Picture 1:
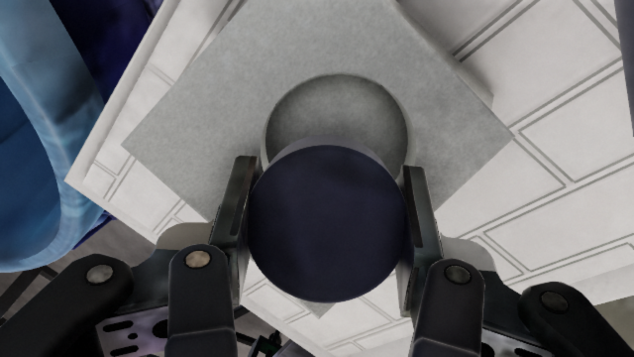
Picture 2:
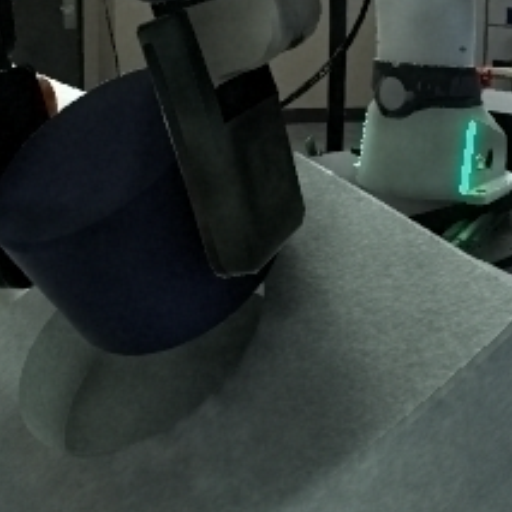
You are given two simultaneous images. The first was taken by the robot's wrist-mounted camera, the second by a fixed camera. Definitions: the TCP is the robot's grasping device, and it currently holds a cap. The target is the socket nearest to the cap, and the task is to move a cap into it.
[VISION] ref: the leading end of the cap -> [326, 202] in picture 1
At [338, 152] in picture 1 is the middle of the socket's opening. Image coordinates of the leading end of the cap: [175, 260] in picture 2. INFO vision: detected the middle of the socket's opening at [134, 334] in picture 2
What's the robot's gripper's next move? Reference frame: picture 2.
Tilt the cap's tail end 3.0 degrees further from the camera, pivoting on its leading end. Move the cap 13.4 mm to the left and 8.5 mm nearer to the camera. Then slide it straight in.
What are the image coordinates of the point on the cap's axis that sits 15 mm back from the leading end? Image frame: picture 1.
[326, 215]
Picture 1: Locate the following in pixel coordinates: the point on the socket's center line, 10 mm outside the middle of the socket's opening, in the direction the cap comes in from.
[339, 159]
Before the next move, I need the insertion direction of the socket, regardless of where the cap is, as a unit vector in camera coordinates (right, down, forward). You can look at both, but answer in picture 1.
[0.00, -0.24, 0.97]
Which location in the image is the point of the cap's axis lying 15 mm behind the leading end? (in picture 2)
[132, 201]
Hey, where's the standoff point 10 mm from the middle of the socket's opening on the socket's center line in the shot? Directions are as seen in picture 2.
[103, 295]
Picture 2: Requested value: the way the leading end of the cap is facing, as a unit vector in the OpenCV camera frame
[0.56, 0.68, 0.47]
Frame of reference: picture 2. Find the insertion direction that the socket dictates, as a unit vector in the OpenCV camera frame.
[0.55, 0.72, 0.43]
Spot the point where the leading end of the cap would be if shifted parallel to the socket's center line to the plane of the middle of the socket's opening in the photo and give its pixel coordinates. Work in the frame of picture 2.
[180, 265]
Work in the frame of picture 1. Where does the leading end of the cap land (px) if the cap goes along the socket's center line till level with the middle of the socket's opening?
[326, 200]
